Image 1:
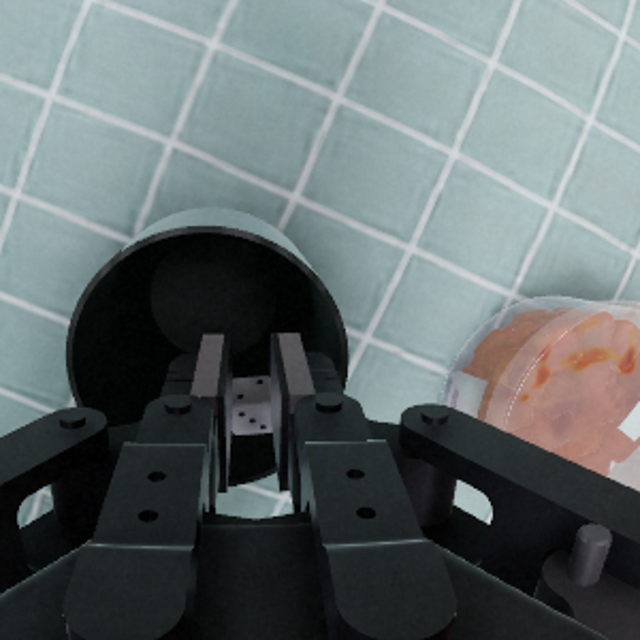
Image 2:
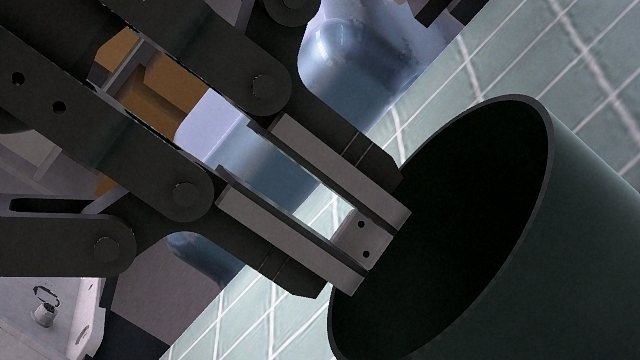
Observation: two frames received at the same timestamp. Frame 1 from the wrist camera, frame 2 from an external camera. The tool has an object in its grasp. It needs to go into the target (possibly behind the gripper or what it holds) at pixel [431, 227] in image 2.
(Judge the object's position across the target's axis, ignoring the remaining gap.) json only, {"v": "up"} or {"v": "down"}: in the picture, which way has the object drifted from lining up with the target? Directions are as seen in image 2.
{"v": "down"}
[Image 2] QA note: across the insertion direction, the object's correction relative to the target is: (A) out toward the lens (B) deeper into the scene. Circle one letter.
A
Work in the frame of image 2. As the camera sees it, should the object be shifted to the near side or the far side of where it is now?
the near side
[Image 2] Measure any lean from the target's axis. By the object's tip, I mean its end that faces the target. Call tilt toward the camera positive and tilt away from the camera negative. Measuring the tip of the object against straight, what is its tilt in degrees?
+17°
